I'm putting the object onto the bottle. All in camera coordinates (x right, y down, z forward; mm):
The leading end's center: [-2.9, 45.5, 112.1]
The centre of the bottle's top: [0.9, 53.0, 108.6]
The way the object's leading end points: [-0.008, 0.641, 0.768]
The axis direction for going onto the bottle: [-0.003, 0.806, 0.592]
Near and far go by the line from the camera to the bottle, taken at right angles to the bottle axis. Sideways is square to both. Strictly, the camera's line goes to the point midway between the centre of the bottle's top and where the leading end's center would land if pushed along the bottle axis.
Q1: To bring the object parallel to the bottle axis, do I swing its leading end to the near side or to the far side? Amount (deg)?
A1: Near side, 14°
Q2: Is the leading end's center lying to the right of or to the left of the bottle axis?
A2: Left
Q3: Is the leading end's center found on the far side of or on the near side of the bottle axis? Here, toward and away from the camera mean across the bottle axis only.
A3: Far side
